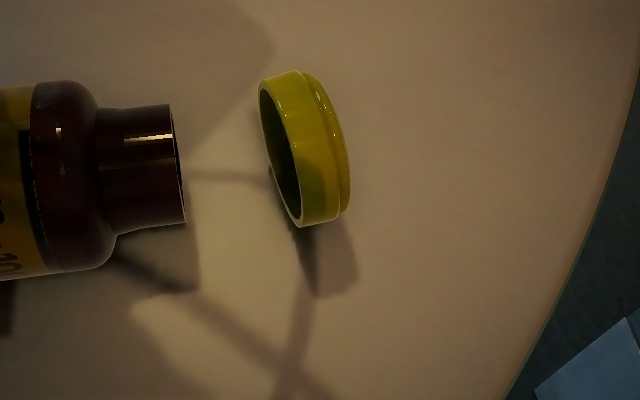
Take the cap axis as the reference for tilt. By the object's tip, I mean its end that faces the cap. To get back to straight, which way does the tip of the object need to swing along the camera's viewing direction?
Away from the camera
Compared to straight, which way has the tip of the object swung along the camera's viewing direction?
Toward the camera
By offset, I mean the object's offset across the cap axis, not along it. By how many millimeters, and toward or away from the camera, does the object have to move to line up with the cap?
5 mm toward the camera.
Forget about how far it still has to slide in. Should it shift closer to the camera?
Yes
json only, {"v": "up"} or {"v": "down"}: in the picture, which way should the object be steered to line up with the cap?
{"v": "down"}
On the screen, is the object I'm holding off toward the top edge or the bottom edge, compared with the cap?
top
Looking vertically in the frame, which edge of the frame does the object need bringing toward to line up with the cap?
The bottom edge
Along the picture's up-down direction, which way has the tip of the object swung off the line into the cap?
Downward
